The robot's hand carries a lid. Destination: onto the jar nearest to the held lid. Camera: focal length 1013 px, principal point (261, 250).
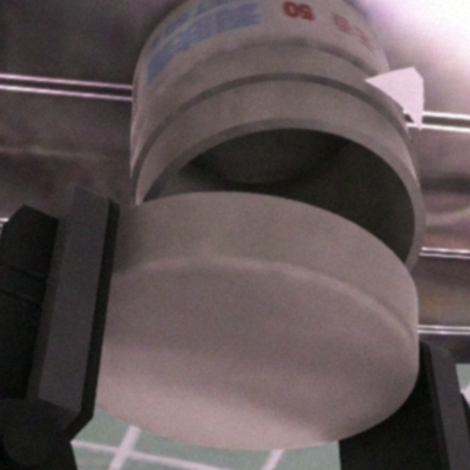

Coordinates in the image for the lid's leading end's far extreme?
(258, 391)
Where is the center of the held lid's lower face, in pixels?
(240, 304)
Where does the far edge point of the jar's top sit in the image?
(290, 341)
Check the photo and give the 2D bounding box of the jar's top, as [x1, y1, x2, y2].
[135, 118, 424, 341]
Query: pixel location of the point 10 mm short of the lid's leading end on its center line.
(235, 361)
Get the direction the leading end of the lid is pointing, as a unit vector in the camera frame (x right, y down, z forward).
[0.07, -0.80, 0.60]
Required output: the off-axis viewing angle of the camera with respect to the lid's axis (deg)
56
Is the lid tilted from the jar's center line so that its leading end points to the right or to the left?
Right
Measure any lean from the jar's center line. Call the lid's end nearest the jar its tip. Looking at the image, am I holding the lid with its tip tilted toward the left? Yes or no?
No
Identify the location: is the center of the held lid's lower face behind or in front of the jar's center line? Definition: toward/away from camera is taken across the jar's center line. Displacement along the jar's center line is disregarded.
Behind
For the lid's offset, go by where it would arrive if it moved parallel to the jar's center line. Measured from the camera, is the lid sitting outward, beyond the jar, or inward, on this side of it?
Outward
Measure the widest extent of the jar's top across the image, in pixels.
290
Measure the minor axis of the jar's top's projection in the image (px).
220
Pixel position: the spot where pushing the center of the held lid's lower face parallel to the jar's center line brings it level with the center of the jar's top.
(236, 259)
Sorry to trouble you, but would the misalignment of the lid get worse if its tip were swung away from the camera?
No
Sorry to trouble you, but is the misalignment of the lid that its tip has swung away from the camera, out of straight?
No
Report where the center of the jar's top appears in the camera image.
(281, 240)
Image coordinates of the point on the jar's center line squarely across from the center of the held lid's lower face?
(287, 284)
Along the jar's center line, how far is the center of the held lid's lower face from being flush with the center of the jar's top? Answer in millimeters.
10.3 mm
